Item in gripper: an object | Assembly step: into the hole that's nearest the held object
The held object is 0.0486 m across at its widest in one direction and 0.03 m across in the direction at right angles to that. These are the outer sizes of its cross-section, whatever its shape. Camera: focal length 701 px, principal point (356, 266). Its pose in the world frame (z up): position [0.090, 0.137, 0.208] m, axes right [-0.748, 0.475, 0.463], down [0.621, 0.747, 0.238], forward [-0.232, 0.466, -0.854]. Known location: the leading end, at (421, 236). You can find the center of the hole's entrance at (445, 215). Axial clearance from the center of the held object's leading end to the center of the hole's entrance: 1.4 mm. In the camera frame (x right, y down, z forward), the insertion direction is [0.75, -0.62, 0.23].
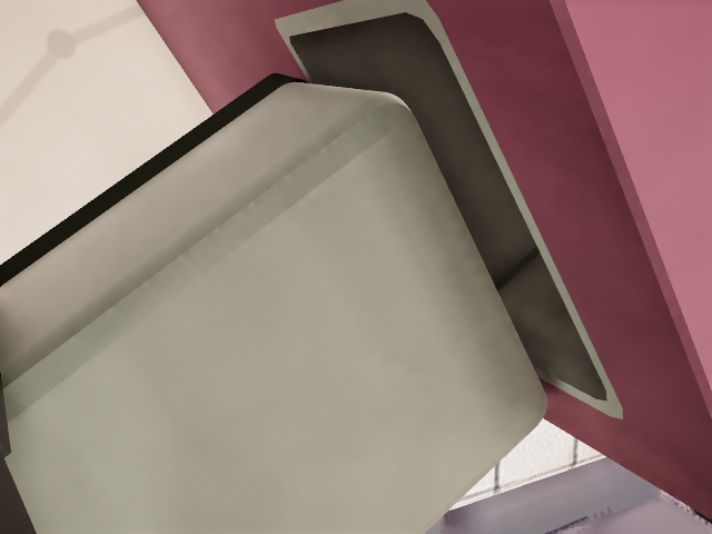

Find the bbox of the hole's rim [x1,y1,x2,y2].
[284, 9, 614, 408]
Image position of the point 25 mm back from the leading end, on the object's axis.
(265, 364)
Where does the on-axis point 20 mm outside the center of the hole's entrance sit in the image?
(314, 325)
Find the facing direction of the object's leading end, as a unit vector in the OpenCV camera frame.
[0.76, -0.62, 0.22]
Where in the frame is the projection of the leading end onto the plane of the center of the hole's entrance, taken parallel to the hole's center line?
(429, 229)
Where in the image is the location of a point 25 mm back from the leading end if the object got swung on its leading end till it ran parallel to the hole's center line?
(266, 366)
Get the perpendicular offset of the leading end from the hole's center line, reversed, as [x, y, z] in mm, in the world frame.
[0.0, -3.6, 6.1]
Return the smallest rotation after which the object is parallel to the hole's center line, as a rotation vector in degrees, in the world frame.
[0, -1, 0]
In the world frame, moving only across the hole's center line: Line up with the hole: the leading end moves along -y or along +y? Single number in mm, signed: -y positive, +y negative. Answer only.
+3.6
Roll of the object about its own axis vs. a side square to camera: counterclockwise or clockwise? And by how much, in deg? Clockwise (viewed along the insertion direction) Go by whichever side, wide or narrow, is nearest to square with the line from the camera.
34 degrees clockwise
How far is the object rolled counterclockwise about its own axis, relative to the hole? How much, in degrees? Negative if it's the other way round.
-5
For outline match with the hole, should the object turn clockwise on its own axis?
No
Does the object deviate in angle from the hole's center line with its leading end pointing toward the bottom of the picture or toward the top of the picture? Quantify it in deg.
1 degree down
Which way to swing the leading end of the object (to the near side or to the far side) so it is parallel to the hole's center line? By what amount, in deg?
1 degree to the far side
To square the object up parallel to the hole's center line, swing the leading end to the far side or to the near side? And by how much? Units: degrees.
1 degree to the far side
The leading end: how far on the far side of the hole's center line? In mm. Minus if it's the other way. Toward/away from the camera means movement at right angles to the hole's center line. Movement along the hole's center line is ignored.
+7.1
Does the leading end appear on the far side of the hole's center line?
Yes
